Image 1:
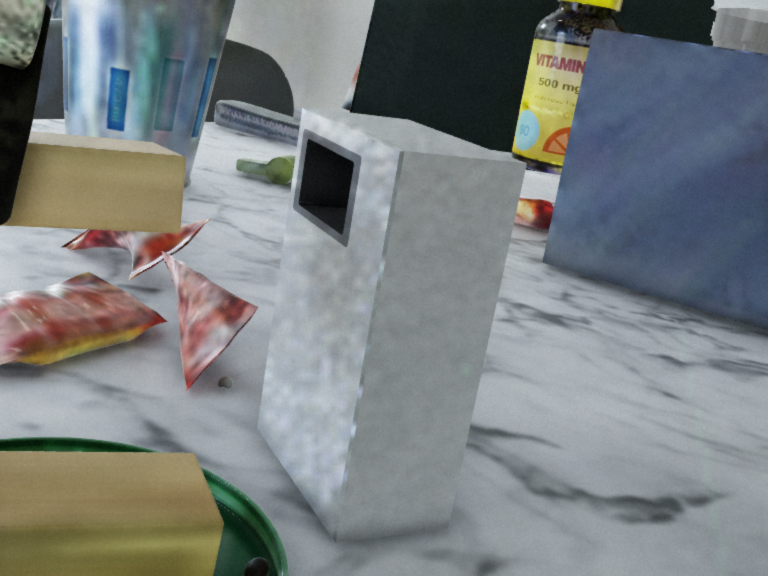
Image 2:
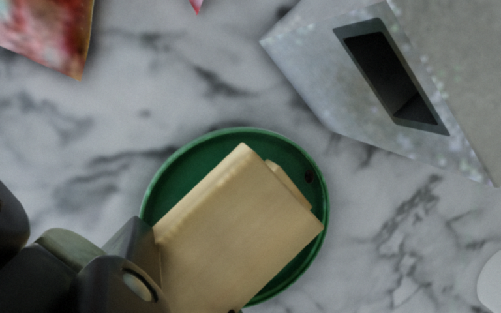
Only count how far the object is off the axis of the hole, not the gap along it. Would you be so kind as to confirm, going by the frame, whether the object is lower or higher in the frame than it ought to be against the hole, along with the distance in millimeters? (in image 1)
Lower, 2.6 mm

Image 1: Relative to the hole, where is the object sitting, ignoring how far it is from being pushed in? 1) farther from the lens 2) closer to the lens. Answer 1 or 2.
2

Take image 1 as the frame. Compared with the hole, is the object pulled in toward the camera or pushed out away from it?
Pulled in

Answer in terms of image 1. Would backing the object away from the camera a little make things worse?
No
